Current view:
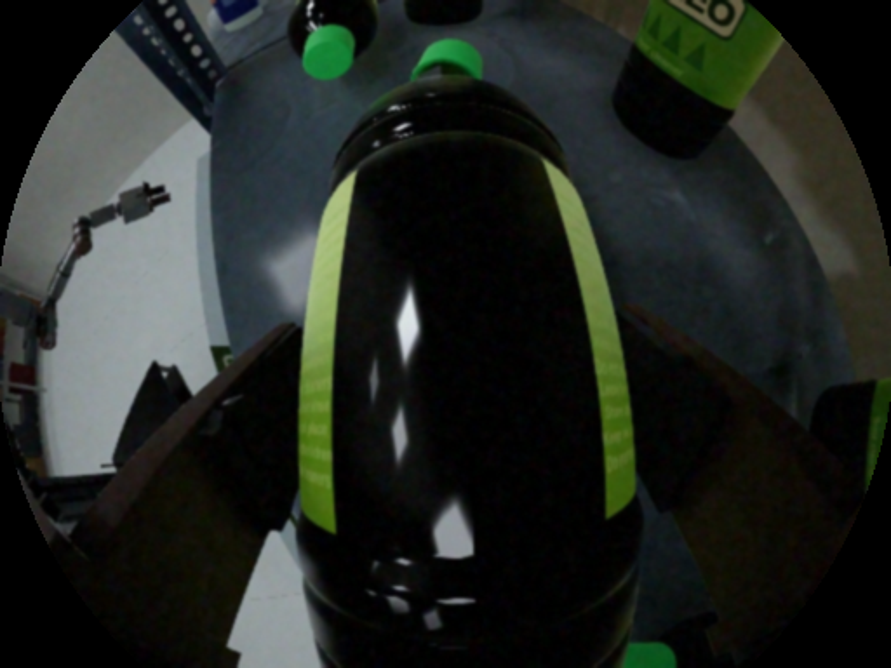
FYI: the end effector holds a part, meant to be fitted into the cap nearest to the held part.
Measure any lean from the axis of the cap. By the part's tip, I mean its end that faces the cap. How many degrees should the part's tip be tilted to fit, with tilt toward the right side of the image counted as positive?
9°

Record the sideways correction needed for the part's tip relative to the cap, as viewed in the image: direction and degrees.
Right, 9°

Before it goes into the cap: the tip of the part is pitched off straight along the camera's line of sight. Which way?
Away from the lens

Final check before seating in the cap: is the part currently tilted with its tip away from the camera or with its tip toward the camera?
It is tilted with its tip 7° away from the camera.

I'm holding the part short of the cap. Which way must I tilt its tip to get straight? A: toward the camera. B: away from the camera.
A
